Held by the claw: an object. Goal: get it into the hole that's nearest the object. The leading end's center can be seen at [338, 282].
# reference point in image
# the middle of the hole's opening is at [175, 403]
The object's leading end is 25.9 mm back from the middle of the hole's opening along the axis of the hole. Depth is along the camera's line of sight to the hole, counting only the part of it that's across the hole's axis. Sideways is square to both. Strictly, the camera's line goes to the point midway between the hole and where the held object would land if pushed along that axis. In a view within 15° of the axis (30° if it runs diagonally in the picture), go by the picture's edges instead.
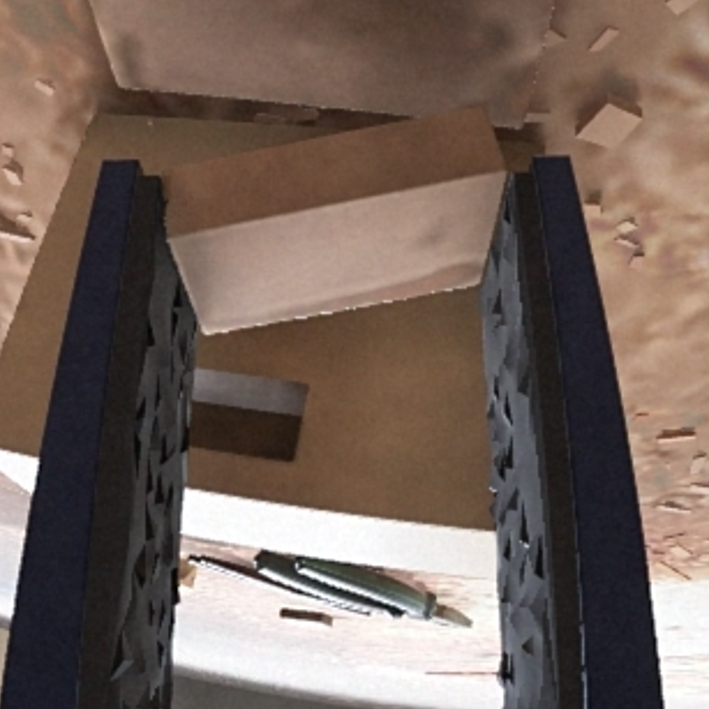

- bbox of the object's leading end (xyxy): [199, 226, 481, 339]
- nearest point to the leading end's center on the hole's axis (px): [122, 323]
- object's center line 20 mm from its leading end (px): [321, 192]
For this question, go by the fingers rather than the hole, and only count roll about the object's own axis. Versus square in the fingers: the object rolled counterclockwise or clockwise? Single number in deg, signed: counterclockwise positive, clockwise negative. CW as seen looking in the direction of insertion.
10
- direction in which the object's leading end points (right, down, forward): [0.12, 0.52, 0.85]
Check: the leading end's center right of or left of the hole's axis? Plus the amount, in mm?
right, 26 mm
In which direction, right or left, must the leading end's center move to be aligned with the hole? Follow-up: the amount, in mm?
left, 26 mm
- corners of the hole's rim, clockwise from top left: [72, 349], [309, 383], [293, 463], [49, 420]
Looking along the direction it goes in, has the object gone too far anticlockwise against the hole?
Yes
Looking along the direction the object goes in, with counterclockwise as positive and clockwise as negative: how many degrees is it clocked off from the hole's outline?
20°
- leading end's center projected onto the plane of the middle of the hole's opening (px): [354, 371]
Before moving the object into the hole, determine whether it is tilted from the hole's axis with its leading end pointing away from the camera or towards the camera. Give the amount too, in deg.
away, 3 degrees
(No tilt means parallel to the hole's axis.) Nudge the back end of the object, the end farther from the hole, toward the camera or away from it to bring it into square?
Away from it
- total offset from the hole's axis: 26 mm
